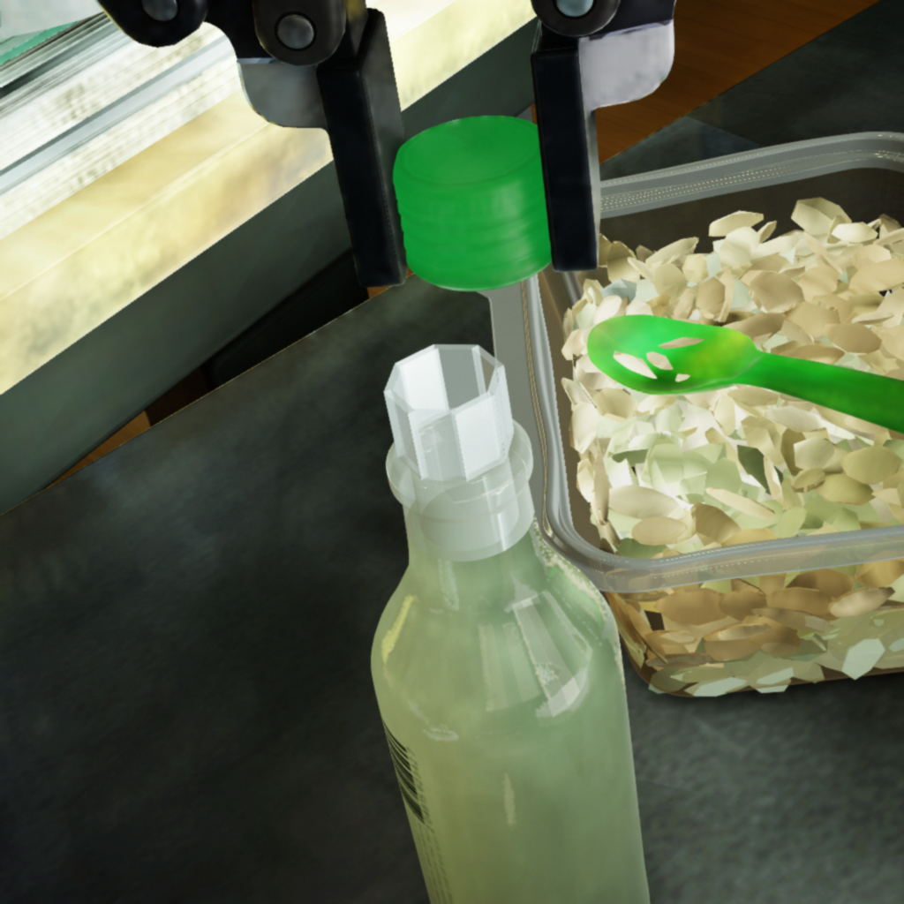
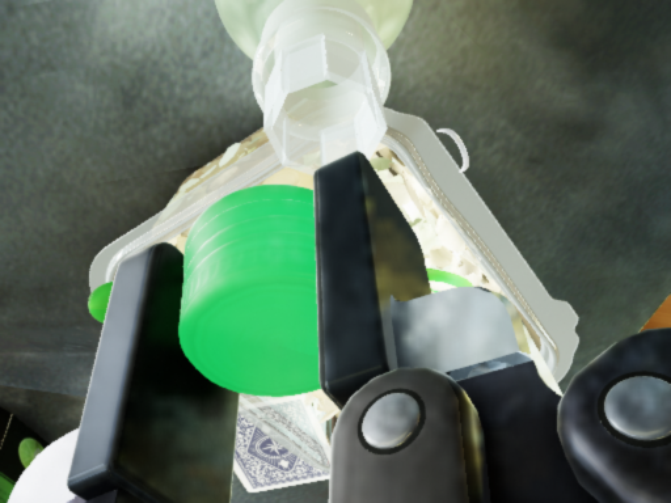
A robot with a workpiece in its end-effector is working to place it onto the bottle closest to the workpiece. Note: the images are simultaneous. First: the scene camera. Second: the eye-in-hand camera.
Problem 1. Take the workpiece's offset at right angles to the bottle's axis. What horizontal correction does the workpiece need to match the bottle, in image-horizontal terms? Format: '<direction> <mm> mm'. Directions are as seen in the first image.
left 10.2 mm

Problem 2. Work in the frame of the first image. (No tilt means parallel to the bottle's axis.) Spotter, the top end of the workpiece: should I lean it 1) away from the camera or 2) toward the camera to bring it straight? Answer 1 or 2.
2

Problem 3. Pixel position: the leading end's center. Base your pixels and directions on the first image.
[487, 253]

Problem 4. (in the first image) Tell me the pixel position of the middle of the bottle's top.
[443, 378]

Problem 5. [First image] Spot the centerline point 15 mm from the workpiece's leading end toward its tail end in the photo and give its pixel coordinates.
[473, 167]

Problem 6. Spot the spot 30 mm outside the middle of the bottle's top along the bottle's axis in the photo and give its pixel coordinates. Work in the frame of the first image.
[415, 224]

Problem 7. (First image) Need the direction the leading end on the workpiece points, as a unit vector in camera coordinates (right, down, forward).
[0.15, 0.79, 0.60]

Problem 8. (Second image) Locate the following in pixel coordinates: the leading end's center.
[275, 247]

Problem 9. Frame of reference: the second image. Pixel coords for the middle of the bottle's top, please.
[325, 128]

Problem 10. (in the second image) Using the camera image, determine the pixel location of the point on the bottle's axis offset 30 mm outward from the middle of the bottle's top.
[334, 245]

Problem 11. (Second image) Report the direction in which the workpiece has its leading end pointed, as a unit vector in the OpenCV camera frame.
[-0.08, -0.67, 0.74]

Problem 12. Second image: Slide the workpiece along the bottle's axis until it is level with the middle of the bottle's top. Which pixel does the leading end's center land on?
[277, 160]

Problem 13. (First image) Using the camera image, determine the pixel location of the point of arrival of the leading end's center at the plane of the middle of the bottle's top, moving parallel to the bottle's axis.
[505, 369]
